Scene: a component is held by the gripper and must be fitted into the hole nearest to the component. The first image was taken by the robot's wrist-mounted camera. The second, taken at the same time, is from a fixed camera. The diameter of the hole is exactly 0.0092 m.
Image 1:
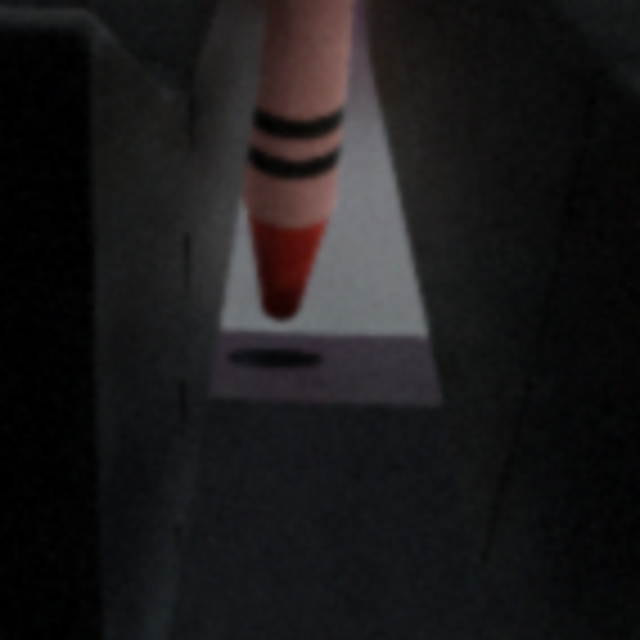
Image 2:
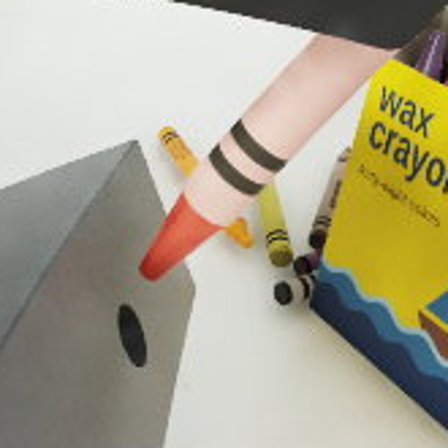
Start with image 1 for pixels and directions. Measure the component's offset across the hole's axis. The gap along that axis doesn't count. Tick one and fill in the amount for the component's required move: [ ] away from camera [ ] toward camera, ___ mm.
Away from camera, 8.5 mm

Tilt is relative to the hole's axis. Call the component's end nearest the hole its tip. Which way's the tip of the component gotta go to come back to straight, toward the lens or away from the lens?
Toward

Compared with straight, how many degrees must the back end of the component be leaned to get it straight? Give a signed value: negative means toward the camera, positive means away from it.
+33°

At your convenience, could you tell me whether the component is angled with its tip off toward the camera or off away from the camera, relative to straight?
Away
